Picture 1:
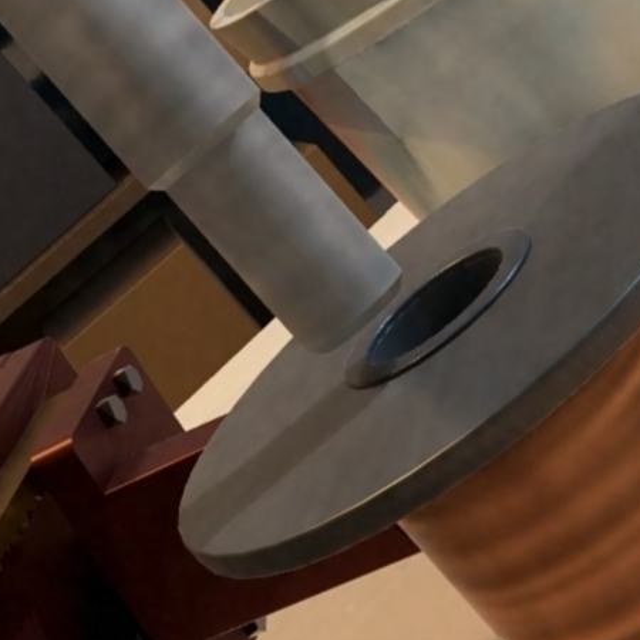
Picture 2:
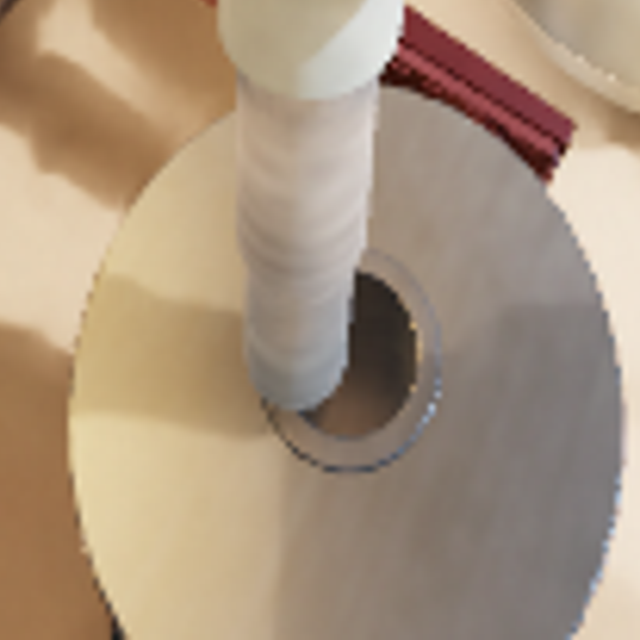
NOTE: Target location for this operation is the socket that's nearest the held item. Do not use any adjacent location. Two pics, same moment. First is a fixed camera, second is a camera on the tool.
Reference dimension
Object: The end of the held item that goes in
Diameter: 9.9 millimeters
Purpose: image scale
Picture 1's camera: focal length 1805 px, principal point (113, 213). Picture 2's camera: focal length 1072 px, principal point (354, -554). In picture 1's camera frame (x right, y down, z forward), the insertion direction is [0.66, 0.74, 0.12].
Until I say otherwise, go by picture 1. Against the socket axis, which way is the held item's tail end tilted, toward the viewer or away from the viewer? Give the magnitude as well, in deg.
away, 7.2°

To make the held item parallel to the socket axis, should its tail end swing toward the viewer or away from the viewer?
toward

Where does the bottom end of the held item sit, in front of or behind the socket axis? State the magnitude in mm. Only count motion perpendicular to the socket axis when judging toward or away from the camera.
in front, 3 mm

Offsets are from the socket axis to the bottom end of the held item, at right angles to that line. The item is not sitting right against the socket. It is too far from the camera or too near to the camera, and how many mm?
Too near to the camera, by 3 mm.

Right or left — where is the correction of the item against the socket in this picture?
Right

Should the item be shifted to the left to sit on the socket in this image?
No
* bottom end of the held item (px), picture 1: (362, 320)
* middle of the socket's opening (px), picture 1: (433, 305)
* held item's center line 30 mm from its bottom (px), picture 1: (111, 35)
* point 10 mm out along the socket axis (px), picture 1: (353, 212)
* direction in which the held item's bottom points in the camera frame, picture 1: [0.66, 0.75, -0.01]
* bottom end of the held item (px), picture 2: (295, 355)
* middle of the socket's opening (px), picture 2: (348, 349)
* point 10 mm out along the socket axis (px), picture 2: (352, 299)
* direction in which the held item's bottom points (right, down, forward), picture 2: [-0.05, 0.93, 0.36]
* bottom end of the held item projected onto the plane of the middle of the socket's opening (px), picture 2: (295, 372)
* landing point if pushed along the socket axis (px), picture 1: (390, 352)

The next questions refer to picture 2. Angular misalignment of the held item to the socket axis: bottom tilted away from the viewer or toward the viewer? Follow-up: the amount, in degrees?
toward, 7.3°

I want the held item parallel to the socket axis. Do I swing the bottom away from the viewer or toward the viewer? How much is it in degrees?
away, 7.3°
